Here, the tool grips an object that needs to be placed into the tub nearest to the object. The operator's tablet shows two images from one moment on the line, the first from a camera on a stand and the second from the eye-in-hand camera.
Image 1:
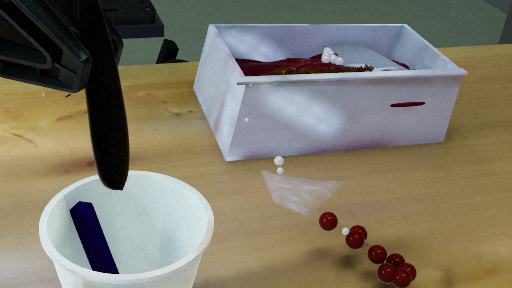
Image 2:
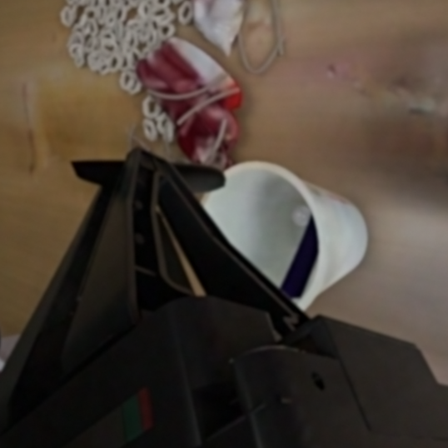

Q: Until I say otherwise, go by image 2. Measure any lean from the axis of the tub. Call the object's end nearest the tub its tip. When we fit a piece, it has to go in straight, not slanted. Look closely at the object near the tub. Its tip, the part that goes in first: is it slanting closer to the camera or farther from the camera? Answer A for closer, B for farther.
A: B
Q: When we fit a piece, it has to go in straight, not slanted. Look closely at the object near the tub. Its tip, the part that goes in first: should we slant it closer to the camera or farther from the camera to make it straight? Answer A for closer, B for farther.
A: A
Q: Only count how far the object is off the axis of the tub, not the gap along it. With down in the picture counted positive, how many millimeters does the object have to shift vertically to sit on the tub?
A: 26.0 mm
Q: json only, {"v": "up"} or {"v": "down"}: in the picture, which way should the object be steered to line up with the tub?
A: {"v": "down"}
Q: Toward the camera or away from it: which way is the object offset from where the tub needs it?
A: Toward
